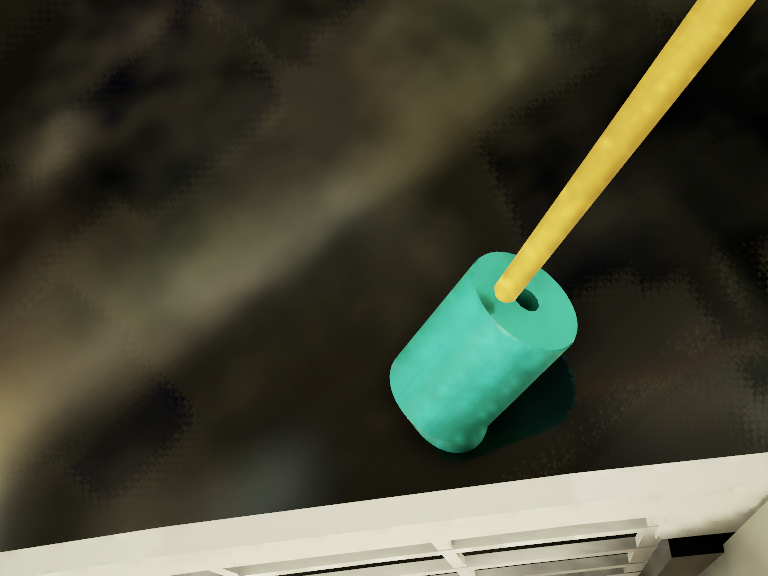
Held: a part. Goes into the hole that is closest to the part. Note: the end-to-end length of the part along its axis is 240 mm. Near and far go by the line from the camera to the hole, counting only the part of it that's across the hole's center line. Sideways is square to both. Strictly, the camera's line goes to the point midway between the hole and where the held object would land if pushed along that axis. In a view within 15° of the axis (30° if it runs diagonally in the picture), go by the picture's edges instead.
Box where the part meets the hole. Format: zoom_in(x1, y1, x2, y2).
zoom_in(380, 190, 590, 400)
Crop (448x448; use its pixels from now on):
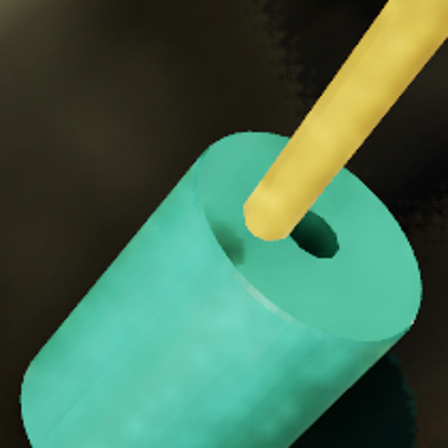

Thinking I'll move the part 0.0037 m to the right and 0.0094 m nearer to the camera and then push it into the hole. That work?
Not yet. That move goes the wrong way. Swing the part's rear end 3° to the right and 9° further from the camera, pivoting on its leading end. Move the part 0.0037 m to the right and 0.0094 m further from the camera. Then slide it straight in.

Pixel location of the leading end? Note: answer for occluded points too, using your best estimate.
(263, 224)

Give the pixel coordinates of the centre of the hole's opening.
(311, 232)

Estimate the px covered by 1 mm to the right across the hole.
11.0

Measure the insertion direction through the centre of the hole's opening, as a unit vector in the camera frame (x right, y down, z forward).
[-0.46, 0.62, 0.64]

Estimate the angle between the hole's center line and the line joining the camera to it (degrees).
55

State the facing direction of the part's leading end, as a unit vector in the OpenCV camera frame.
[-0.34, 0.58, 0.74]

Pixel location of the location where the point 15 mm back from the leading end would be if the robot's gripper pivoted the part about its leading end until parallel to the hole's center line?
(362, 112)

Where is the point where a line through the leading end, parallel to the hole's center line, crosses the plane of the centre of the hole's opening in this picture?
(240, 250)
